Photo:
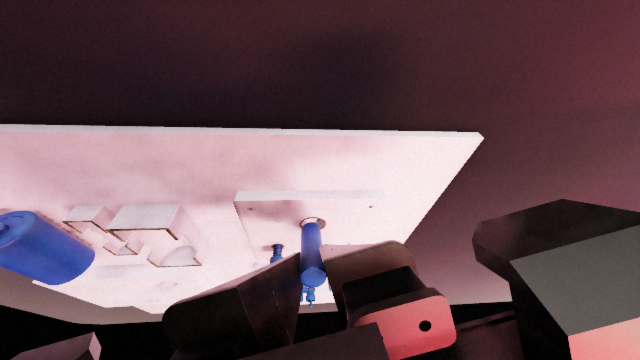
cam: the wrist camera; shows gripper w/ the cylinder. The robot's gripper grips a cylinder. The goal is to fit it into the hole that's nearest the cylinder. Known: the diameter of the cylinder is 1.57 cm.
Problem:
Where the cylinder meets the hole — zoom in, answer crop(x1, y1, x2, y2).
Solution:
crop(260, 200, 370, 310)
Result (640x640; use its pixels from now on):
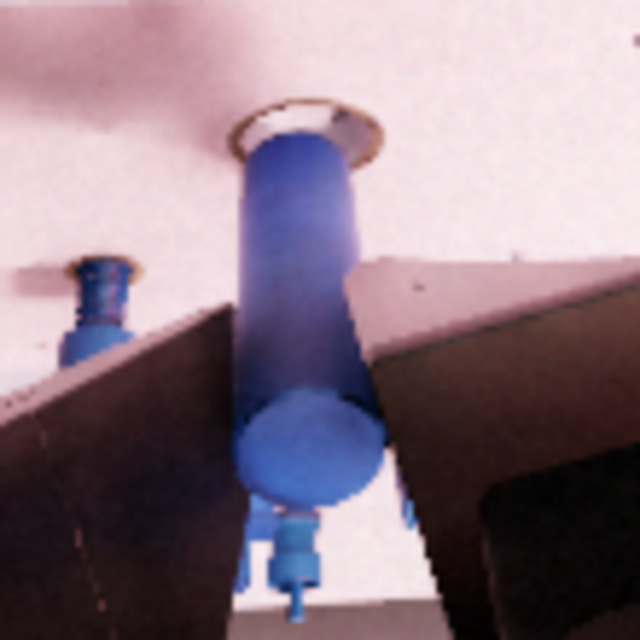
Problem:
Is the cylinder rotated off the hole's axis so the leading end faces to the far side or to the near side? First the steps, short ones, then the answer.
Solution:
If it were straight, the cylinder would be seen about 60° from end-on
It's seen about 33° from end-on
Its back end leans 60 - 33 = 27° to the near side, so its leading end points to the far side
Final answer: Far side
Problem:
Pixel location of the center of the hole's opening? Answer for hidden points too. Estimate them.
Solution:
x=306, y=142
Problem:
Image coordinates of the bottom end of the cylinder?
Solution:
x=296, y=177
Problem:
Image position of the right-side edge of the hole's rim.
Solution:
x=372, y=138
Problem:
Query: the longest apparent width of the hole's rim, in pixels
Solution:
131 px
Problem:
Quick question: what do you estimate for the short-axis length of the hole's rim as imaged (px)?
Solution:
69 px
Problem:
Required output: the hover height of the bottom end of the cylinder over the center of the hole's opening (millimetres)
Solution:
5.4 mm
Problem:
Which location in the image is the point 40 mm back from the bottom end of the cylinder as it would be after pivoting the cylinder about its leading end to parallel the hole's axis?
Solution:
x=309, y=485
